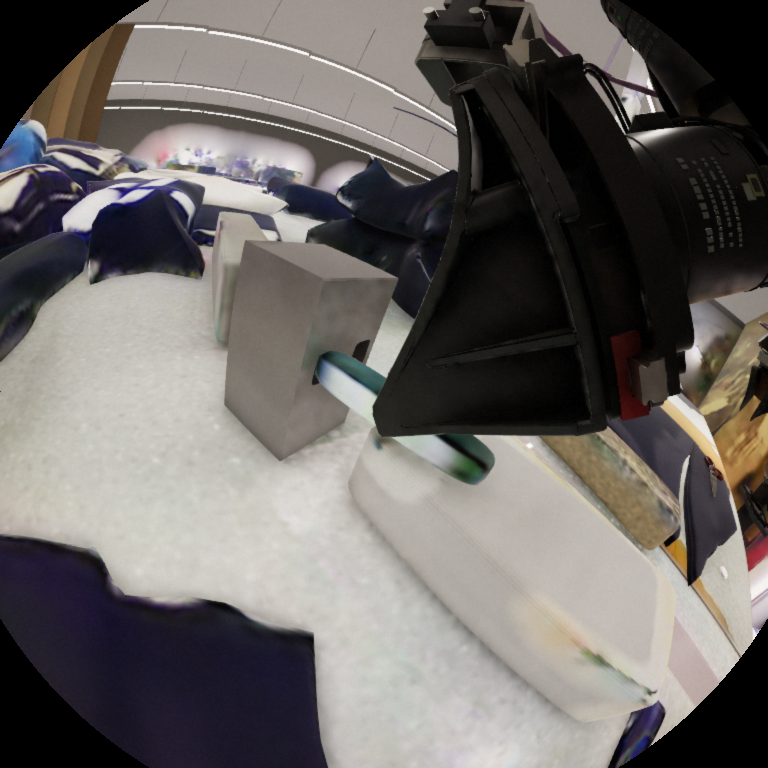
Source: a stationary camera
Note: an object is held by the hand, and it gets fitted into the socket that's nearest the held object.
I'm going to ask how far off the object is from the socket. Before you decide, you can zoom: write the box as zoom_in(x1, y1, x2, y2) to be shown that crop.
zoom_in(270, 290, 400, 420)
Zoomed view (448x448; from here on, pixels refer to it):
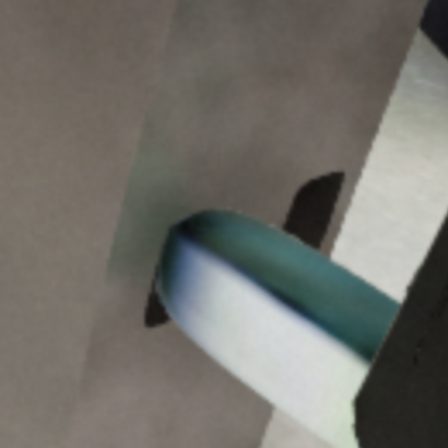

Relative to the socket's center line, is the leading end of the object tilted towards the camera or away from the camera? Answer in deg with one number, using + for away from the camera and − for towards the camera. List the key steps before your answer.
If it were straight, the object would be seen about 59° from end-on
It's seen about 61° from end-on
Its tail end leans 61 - 59 = 2° away from the camera, so its leading end points towards the camera
Answer: -2

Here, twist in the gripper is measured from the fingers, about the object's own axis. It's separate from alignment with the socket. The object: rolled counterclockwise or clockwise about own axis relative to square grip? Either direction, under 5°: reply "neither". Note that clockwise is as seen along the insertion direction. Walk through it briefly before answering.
Across its leading end, its midline runs from (167, 279) to (184, 207)
Square in the fingers, that would run from (163, 281) to (188, 206)
So it's rolled about 9° counterclockwise
Answer: Counterclockwise

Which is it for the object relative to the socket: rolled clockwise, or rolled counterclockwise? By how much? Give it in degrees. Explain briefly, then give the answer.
Across its leading end, its midline runs from (167, 279) to (184, 207)
Matched to the socket, that would run from (165, 280) to (186, 206)
So it's rolled about 5° counterclockwise
Answer: 5° counterclockwise

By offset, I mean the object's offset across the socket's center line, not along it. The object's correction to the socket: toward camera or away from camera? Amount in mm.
Away from camera, 8.2 mm.
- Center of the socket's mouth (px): (187, 267)
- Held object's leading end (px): (175, 244)
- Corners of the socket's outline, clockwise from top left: (168, 223), (236, 202), (203, 306), (138, 334)
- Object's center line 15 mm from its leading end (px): (263, 305)
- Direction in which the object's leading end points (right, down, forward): [-0.80, -0.53, 0.29]
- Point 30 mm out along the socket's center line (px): (357, 389)
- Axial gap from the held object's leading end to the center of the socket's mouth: 1.3 mm
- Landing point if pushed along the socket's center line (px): (168, 239)
